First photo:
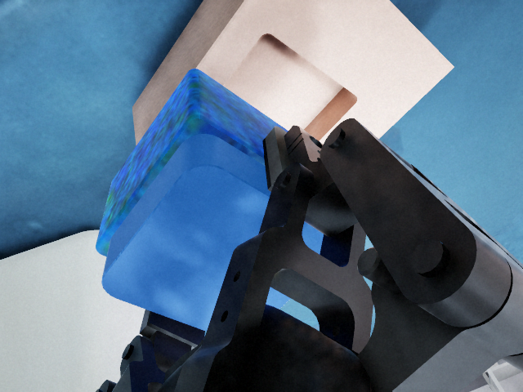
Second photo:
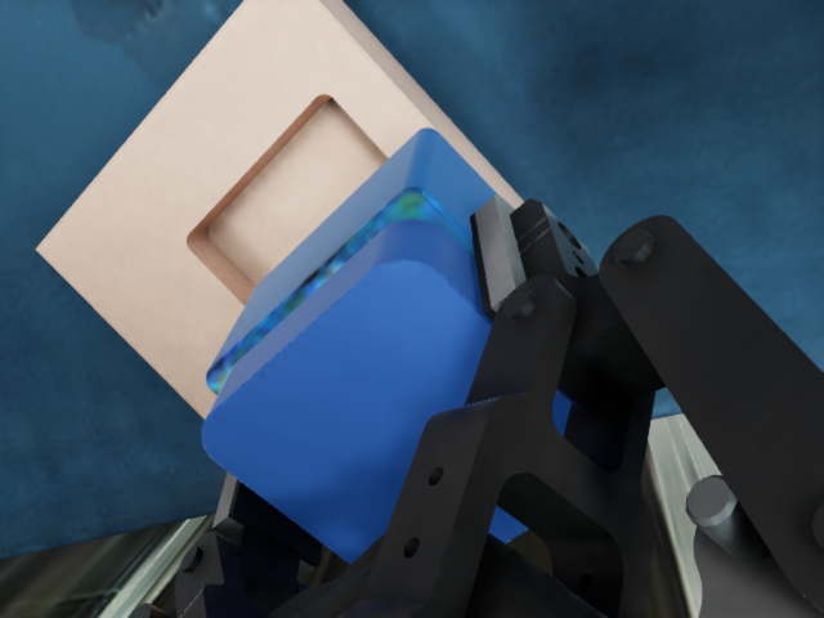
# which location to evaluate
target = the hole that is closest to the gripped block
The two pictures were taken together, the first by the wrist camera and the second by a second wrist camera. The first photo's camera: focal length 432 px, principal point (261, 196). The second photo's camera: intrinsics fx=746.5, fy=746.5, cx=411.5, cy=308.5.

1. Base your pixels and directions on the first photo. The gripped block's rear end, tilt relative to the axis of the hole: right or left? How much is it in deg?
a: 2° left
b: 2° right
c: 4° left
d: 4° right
c
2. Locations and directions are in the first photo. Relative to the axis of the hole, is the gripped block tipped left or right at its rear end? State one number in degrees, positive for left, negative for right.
4
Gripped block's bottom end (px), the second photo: (425, 298)
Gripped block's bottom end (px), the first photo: (214, 167)
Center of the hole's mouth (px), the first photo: (272, 119)
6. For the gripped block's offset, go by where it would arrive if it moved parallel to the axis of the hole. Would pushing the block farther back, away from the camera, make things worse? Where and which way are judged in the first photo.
No
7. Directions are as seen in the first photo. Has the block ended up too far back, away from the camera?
No
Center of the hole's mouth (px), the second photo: (326, 250)
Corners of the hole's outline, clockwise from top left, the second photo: (324, 88), (481, 259), (328, 393), (181, 241)
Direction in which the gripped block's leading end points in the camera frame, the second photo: [0.08, -0.48, 0.88]
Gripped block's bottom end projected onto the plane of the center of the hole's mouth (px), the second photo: (440, 271)
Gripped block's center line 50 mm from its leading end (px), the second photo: (409, 415)
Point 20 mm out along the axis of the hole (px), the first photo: (284, 144)
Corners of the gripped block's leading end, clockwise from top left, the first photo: (192, 64), (316, 149), (230, 244), (108, 185)
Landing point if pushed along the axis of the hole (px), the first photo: (202, 128)
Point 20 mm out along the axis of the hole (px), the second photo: (305, 265)
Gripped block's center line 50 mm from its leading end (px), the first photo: (221, 244)
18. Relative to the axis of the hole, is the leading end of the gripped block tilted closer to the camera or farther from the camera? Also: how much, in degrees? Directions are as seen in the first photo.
Farther, 12°
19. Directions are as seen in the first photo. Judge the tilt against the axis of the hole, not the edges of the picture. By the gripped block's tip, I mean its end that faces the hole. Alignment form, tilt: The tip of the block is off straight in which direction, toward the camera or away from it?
The tip is off straight by 12° away from the camera.
